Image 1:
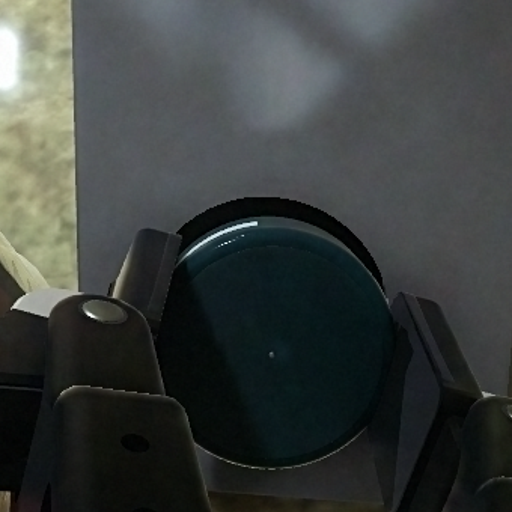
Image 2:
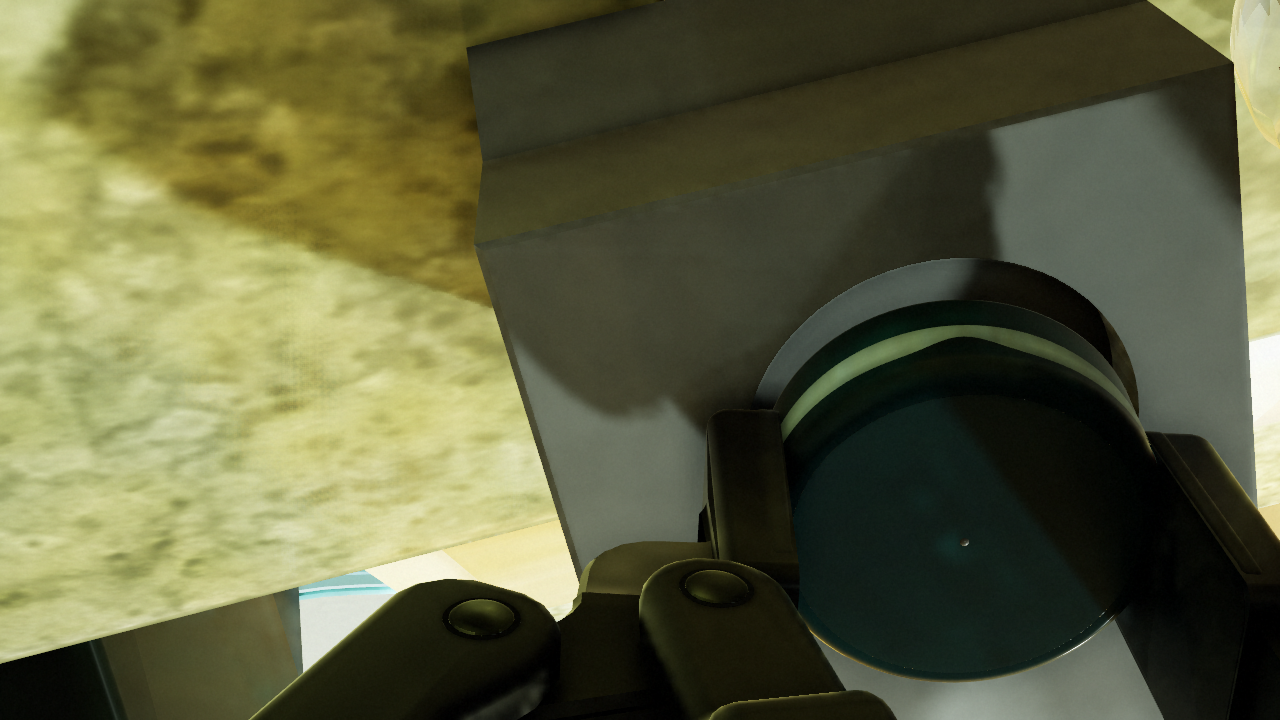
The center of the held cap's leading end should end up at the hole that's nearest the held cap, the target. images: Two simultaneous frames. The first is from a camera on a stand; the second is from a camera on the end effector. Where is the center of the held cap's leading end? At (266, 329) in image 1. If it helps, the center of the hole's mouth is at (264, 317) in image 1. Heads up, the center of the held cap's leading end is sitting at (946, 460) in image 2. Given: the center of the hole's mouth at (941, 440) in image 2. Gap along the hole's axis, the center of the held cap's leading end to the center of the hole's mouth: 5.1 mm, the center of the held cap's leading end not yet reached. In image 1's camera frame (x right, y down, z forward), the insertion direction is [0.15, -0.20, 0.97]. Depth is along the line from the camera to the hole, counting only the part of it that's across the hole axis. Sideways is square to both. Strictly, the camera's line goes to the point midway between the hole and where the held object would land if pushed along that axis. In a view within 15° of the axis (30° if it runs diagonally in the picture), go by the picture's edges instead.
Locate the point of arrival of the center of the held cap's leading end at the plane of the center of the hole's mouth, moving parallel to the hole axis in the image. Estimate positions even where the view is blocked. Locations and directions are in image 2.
(935, 436)
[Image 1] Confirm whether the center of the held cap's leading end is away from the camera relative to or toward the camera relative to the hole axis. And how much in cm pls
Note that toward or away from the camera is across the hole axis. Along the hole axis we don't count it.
Away, 0.05 cm
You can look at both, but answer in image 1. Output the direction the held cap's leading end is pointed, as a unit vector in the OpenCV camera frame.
[0.04, -0.16, 0.99]
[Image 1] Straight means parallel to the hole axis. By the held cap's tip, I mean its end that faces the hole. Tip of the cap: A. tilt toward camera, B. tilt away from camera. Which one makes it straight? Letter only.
A
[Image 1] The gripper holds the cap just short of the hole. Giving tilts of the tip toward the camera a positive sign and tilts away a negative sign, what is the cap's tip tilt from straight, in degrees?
-3°
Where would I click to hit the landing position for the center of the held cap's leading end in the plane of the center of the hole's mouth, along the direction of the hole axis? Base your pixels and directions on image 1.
(267, 320)
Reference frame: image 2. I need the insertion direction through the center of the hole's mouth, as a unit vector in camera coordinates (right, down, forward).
[-0.05, -0.46, 0.89]
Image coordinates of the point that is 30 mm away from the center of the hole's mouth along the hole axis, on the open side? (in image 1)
(254, 378)
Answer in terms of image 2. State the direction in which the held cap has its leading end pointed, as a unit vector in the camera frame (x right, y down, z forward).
[0.05, -0.51, 0.86]
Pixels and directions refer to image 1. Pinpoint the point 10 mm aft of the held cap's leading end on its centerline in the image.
(269, 346)
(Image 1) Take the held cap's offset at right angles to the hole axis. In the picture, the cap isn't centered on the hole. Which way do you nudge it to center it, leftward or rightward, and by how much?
Leftward, 0.7 mm
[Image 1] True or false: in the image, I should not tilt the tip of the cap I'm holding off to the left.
True
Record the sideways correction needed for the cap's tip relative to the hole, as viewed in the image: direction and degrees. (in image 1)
Right, 6°
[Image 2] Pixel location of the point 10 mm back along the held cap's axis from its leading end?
(958, 515)
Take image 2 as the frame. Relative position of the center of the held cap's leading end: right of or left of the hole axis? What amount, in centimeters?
Left, 0.04 cm
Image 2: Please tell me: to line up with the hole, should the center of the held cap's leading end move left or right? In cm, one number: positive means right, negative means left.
0.04
